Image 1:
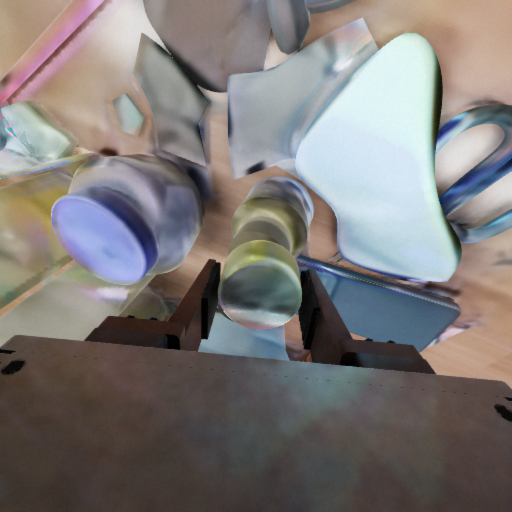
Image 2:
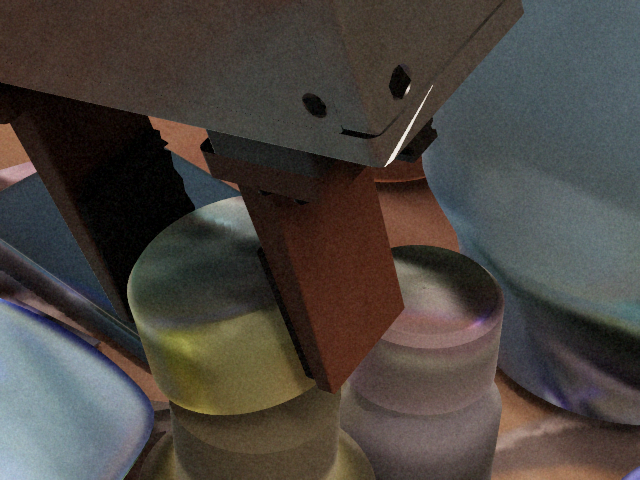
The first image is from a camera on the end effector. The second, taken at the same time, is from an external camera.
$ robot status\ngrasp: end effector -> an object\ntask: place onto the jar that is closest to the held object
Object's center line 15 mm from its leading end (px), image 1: x=260, y=290

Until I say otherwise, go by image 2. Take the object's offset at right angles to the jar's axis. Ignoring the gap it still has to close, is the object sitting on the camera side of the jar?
No

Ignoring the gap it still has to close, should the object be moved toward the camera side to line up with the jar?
Yes
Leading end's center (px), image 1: x=261, y=275
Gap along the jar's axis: 7.8 mm

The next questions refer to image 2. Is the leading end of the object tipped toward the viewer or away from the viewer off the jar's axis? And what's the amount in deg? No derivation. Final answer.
2° toward
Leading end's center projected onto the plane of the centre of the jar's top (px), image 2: x=255, y=363
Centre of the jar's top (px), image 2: x=255, y=389
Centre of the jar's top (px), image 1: x=256, y=258
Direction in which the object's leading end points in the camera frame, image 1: [0.05, -0.49, 0.87]
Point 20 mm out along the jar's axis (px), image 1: x=247, y=278
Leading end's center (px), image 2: x=254, y=336

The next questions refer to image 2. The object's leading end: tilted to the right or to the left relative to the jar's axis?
Right

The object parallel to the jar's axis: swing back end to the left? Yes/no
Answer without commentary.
No
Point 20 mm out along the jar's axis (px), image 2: x=254, y=320
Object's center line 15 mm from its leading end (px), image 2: x=237, y=284
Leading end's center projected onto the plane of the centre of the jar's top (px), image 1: x=264, y=268

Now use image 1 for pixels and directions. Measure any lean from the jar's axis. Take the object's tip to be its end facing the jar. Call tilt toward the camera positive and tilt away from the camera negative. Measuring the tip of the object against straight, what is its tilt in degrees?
-10°

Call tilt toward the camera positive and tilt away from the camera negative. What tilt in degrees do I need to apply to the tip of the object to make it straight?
+10°
